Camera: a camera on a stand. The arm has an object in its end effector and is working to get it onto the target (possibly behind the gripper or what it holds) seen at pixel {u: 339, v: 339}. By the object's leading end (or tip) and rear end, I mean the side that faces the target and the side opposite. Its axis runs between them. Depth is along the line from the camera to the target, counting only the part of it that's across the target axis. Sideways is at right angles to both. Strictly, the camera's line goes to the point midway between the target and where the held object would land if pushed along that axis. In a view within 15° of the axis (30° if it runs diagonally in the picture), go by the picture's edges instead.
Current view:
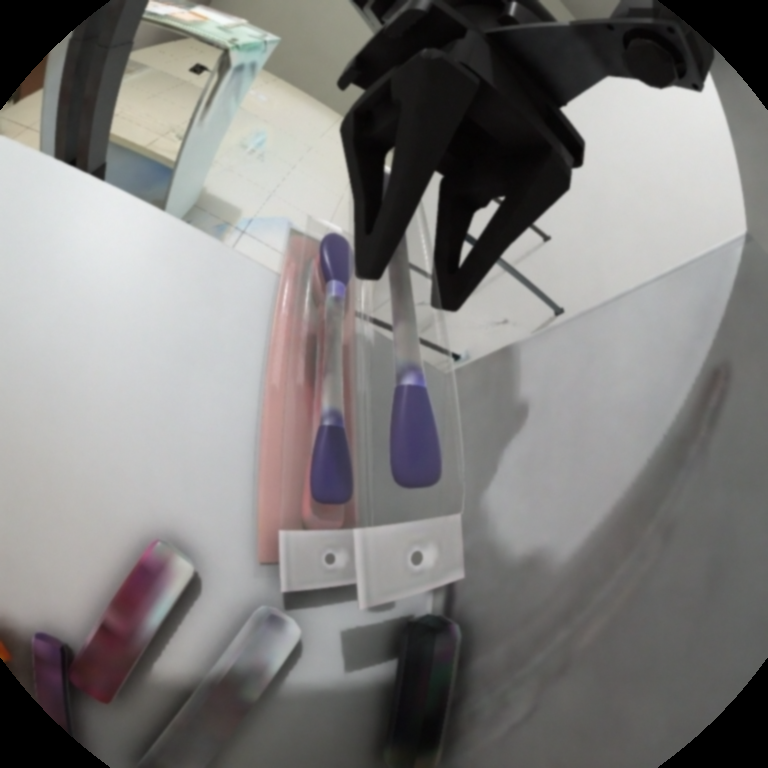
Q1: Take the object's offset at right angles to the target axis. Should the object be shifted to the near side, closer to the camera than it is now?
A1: No
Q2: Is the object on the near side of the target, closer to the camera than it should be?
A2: Yes
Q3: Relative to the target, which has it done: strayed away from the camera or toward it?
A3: toward
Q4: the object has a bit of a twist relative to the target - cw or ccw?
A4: ccw
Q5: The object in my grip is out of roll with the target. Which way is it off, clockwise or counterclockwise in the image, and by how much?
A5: Counterclockwise, by 2.7°.
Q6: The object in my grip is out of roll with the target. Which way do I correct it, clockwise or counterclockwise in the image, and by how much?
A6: Clockwise, by 2.7°.
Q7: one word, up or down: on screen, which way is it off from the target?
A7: down
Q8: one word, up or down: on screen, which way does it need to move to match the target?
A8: up
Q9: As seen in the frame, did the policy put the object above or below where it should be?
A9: Below
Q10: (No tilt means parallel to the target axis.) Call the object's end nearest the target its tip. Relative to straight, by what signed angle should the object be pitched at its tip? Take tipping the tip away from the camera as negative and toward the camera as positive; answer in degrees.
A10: +5.4°
